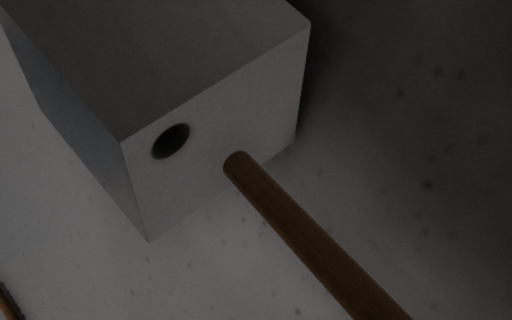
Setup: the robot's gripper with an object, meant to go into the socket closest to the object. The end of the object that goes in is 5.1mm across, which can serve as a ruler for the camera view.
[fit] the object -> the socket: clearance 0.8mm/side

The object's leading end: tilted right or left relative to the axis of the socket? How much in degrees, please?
1° right

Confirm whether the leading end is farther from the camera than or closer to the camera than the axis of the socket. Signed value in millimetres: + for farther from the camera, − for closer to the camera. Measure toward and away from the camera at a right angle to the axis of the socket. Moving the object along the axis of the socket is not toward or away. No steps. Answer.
-4

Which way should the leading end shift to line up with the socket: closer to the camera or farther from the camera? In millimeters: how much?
4 mm farther

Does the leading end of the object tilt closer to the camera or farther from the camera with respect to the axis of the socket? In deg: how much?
1° closer

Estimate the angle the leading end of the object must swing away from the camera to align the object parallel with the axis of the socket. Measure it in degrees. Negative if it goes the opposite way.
1
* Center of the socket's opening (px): (171, 141)
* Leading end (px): (231, 158)
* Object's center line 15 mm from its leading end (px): (306, 238)
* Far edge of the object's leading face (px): (235, 163)
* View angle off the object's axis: 66°
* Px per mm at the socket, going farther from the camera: 3.4

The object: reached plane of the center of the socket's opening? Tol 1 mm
No
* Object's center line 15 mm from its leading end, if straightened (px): (306, 237)
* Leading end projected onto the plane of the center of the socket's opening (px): (185, 110)
